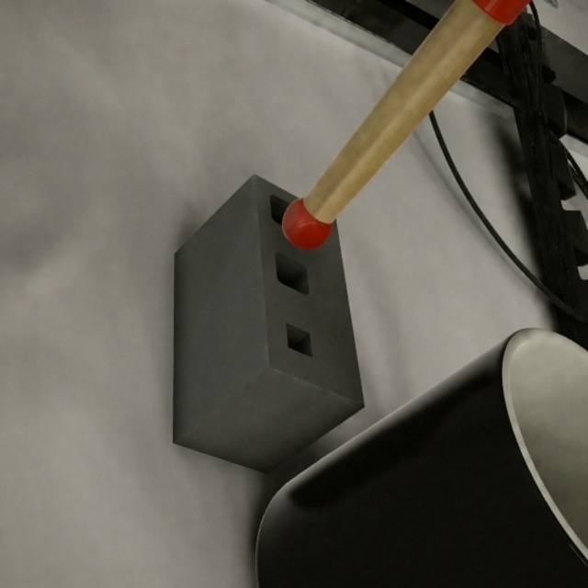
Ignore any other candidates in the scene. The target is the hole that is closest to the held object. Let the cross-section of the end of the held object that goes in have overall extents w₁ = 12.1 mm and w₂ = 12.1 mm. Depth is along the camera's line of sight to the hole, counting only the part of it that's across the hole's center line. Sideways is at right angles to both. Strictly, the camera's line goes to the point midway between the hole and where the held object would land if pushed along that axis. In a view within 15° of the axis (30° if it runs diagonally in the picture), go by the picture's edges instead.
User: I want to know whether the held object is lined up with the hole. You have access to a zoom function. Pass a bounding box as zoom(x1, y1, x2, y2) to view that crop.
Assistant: zoom(170, 90, 410, 330)
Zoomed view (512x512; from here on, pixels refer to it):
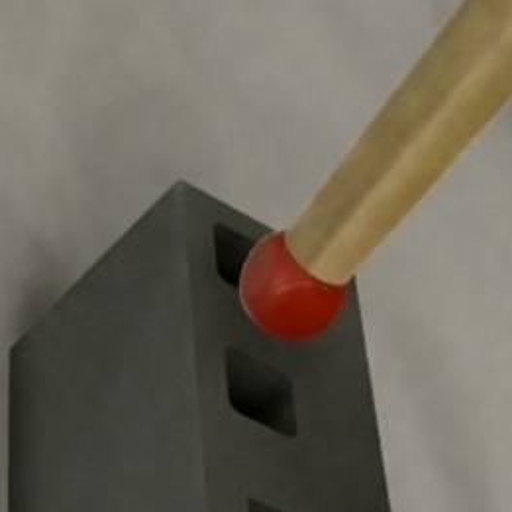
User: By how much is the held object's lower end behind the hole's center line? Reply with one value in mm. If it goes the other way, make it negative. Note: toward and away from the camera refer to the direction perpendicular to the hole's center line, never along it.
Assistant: -1
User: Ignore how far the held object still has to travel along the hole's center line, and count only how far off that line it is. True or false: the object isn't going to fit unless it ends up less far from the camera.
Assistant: False
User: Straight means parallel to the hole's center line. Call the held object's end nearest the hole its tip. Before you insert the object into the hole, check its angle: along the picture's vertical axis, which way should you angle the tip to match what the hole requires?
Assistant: Up
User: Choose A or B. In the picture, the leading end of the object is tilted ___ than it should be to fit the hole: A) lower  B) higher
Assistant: A
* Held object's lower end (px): (267, 315)
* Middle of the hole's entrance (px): (260, 391)
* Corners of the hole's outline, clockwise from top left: (223, 342), (290, 375), (298, 441), (229, 408)
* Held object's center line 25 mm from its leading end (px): (370, 190)
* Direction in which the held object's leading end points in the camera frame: [-0.55, 0.64, 0.53]
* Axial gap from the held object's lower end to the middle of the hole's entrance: 10 mm
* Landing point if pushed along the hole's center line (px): (224, 355)
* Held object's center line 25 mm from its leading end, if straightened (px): (385, 209)
